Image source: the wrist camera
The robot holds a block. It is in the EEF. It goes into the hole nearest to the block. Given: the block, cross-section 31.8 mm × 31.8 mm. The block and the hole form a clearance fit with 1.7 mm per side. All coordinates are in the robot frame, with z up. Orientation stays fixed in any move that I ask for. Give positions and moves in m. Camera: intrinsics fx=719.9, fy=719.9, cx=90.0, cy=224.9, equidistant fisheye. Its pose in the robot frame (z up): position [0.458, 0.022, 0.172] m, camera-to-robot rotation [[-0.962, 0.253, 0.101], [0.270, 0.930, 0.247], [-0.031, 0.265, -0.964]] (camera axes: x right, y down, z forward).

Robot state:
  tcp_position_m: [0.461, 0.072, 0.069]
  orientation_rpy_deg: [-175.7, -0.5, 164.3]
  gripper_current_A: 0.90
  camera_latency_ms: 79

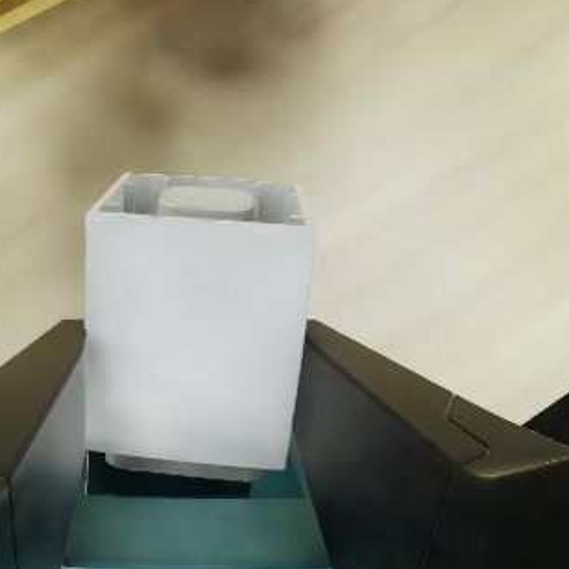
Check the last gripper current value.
0.90 A
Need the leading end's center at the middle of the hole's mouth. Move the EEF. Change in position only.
[0.001, 0.001, 0.000]
